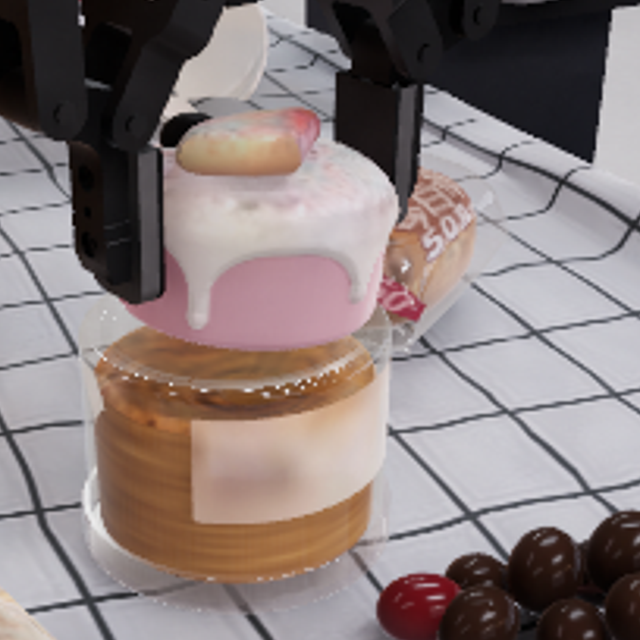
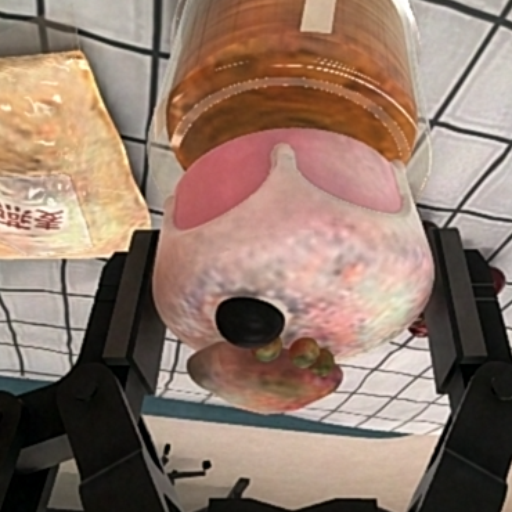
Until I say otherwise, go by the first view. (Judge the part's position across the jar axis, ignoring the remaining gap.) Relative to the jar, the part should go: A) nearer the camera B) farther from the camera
B

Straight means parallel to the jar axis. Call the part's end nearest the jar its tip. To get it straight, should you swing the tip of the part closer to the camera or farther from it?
farther

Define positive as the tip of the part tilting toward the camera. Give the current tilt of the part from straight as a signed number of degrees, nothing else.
3

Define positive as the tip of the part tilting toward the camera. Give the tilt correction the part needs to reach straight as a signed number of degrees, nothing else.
-3

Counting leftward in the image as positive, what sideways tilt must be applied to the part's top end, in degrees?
5°

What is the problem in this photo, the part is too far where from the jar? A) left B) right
B

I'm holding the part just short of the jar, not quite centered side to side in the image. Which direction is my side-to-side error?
Rightward.
